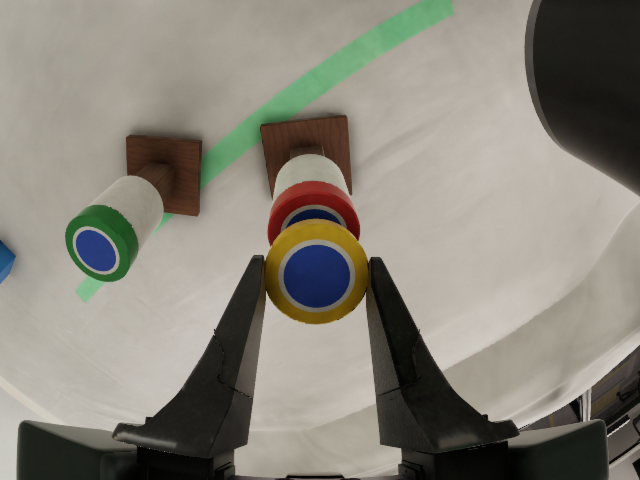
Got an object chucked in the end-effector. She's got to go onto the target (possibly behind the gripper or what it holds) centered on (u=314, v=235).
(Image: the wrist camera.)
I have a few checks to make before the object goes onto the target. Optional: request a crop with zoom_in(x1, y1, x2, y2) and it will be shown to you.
zoom_in(190, 140, 420, 370)
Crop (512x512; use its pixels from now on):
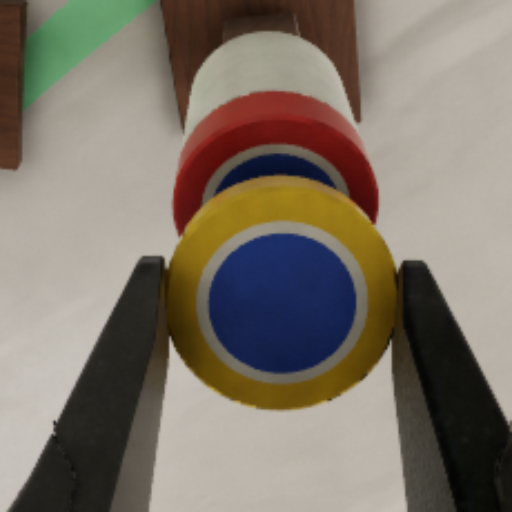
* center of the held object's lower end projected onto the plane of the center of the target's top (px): (277, 244)
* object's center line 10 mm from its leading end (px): (281, 299)
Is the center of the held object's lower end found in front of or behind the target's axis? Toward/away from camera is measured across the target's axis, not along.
behind
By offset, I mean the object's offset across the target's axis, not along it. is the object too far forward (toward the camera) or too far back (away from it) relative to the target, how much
too far back, 7.7 mm
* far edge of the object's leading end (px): (288, 382)
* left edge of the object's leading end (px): (171, 291)
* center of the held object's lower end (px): (280, 283)
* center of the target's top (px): (276, 211)
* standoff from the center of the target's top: 12.8 mm
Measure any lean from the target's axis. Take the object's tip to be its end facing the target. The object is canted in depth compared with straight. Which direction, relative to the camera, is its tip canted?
Away from the camera
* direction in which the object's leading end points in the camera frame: [-0.04, -0.21, 0.98]
